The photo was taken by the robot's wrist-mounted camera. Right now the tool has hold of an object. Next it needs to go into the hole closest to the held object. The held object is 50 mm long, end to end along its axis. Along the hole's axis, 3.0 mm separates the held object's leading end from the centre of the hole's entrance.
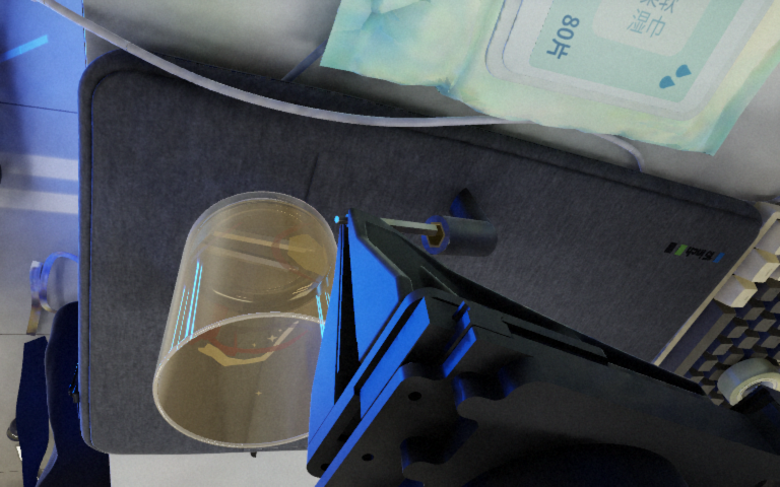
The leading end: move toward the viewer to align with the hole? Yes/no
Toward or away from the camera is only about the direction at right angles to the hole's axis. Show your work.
Leading end at x=433, y=230, hole at x=435, y=234
Gap along the axis ≈ 3.0 mm
Pushed straight in, it lands at x=438, y=230
Its miss has a component of 2.7 px toward the viewer
Scale that way ≈ 1.69 px/mm
Offset = 2.7 / 1.69 = 1.6 mm
Answer: No
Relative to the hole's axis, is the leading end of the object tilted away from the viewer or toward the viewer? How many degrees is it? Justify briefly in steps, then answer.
Leading end at x=433, y=230
30 mm back along its center line: x=378, y=224
If it were straight, that would be at x=379, y=225
The difference has a component of 0.4 px away from the viewer
At about 1.66 px/mm, that's 0.4 / 1.66 = 0.2 mm
Its rear end leans asin(0.2 / 30) = 0° that way
Answer: 0 degrees
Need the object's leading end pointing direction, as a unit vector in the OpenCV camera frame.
[0.76, 0.06, 0.65]
